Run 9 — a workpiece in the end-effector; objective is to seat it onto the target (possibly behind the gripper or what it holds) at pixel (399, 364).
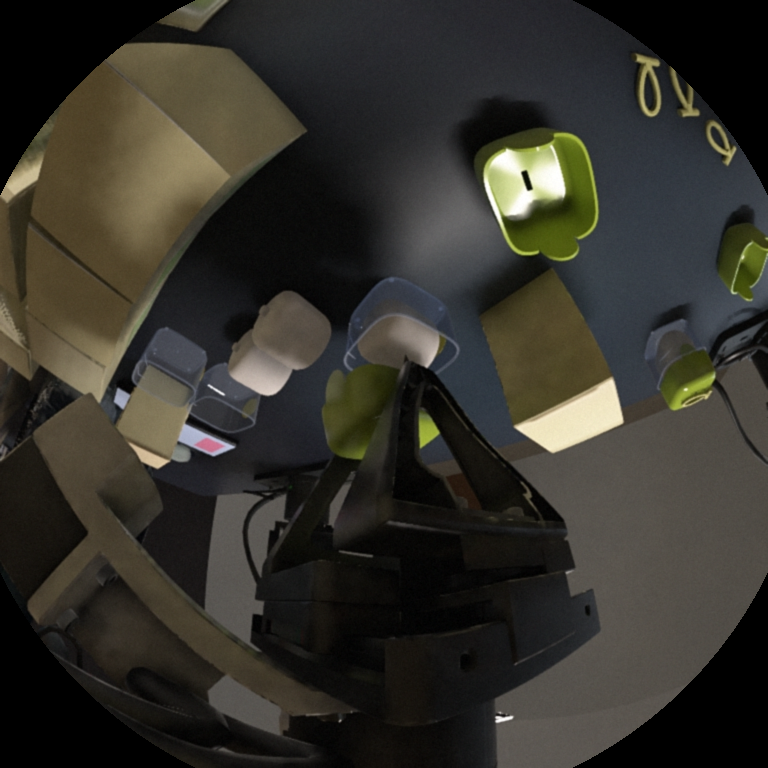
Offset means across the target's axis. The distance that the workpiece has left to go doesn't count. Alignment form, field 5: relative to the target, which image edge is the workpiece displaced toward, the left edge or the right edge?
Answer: Left edge
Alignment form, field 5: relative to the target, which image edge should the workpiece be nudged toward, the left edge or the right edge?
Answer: Right edge
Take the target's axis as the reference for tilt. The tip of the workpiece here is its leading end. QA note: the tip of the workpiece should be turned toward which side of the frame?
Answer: Right
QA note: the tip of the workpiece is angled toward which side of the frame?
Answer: Left
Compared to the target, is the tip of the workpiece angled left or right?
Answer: Left.
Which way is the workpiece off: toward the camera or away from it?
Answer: Away from the camera, 6 mm.
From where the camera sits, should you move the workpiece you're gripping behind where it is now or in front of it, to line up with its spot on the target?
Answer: In front
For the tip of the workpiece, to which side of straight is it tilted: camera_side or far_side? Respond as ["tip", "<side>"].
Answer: ["tip", "far_side"]
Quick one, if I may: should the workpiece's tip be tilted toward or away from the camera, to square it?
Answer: Toward
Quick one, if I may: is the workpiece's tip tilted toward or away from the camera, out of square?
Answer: Away
